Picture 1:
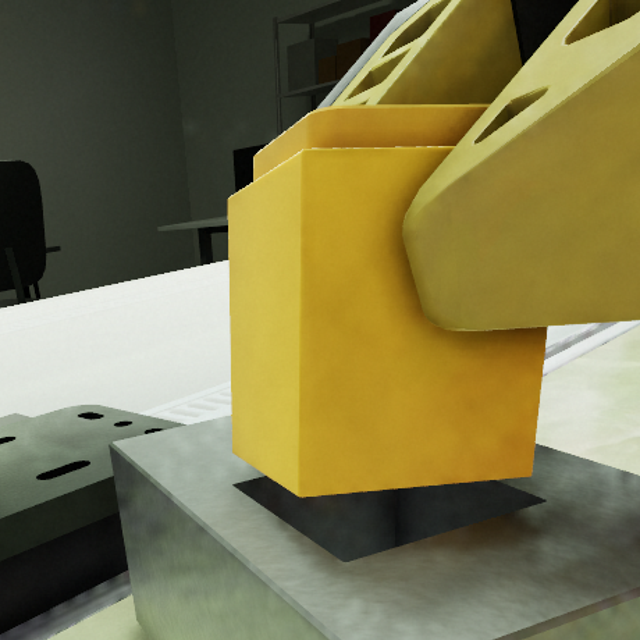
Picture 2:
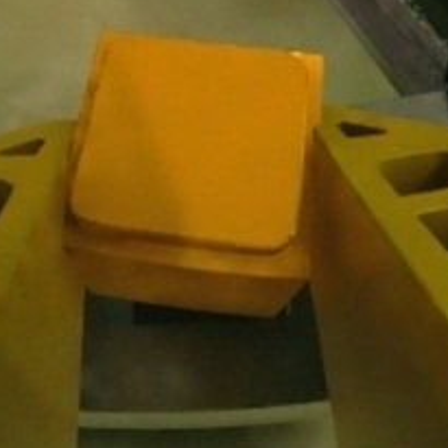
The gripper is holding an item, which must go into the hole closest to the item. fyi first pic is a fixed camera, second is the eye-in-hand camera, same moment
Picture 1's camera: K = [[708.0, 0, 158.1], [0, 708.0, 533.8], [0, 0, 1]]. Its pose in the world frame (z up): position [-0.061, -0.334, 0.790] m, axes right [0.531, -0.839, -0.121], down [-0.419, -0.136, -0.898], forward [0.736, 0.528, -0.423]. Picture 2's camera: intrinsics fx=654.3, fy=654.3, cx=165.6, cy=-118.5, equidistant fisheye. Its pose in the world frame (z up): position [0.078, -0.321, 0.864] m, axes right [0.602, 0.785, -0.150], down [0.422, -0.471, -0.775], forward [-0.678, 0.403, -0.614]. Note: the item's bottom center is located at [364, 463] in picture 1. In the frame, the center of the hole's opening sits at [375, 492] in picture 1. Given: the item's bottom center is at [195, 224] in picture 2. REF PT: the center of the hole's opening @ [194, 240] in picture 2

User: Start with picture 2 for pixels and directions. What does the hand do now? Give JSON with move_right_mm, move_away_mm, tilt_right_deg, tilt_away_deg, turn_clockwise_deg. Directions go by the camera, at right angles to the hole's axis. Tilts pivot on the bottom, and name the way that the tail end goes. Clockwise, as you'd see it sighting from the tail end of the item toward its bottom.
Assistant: {"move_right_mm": -1.1, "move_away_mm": -1.3, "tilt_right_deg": -4, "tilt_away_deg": 8, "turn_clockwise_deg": -10}
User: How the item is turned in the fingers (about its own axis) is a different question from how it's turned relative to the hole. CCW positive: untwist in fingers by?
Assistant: +11°
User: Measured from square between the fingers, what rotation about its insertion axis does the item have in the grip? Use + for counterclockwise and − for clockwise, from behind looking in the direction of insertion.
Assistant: -11°
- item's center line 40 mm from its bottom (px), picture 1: [375, 161]
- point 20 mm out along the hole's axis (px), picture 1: [376, 357]
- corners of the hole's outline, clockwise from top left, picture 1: [231, 484], [397, 441], [548, 500], [344, 563]
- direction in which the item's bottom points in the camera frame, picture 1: [0.05, 0.95, 0.29]
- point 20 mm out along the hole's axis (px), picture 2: [180, 199]
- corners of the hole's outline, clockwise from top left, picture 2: [111, 170], [274, 157], [291, 314], [105, 325]
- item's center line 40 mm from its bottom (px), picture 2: [195, 143]
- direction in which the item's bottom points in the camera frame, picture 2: [0.04, 0.71, 0.71]
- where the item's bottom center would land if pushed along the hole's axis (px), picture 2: [198, 233]
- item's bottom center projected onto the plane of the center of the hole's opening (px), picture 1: [364, 492]
